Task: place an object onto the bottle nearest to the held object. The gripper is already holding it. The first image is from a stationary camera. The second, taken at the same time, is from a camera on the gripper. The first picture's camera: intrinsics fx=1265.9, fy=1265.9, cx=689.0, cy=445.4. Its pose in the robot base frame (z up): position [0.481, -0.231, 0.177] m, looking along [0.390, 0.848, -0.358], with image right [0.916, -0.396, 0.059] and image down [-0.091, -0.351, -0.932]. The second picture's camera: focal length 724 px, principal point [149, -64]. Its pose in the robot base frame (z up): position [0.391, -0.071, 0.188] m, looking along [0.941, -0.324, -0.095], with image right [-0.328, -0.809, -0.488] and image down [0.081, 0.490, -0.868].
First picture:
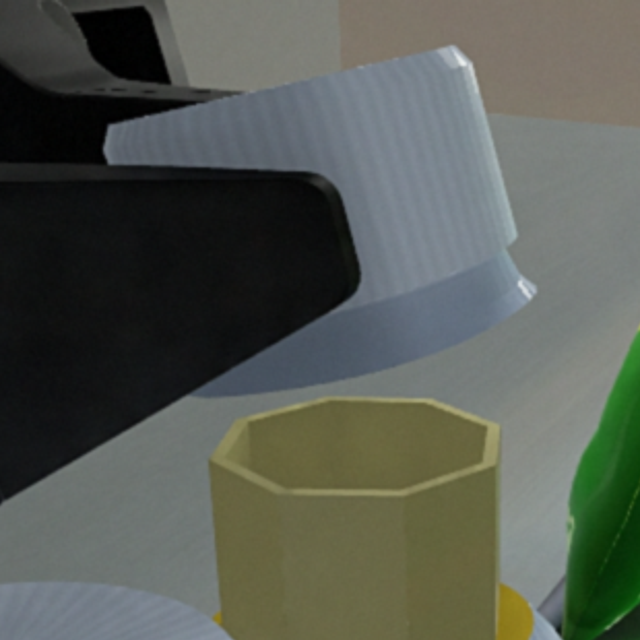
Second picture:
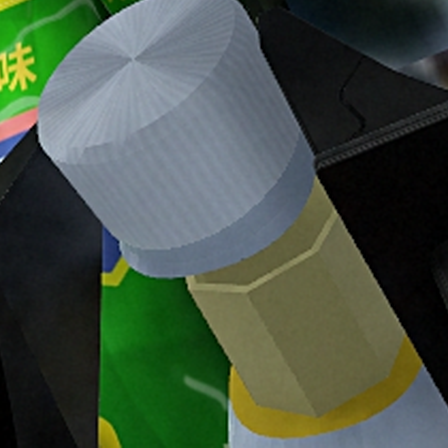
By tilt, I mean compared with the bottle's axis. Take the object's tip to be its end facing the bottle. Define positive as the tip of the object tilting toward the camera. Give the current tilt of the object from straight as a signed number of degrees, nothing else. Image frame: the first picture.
5
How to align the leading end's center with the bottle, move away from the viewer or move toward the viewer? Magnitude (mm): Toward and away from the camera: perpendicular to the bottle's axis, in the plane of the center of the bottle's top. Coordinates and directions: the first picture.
2.6 mm toward
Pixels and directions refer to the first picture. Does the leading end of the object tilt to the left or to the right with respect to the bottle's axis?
right
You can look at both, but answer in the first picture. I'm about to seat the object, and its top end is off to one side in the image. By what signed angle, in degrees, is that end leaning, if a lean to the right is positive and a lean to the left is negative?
-15°
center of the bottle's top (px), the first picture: [362, 441]
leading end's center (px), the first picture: [365, 334]
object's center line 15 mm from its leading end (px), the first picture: [321, 196]
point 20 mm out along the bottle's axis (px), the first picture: [356, 258]
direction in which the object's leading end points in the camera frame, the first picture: [0.21, 0.92, 0.33]
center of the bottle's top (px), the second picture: [259, 225]
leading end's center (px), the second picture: [213, 176]
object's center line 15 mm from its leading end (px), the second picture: [169, 112]
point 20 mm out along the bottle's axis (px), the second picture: [202, 123]
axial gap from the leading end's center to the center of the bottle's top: 11.2 mm
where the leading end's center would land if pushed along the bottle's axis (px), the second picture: [245, 232]
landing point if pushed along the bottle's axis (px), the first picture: [368, 432]
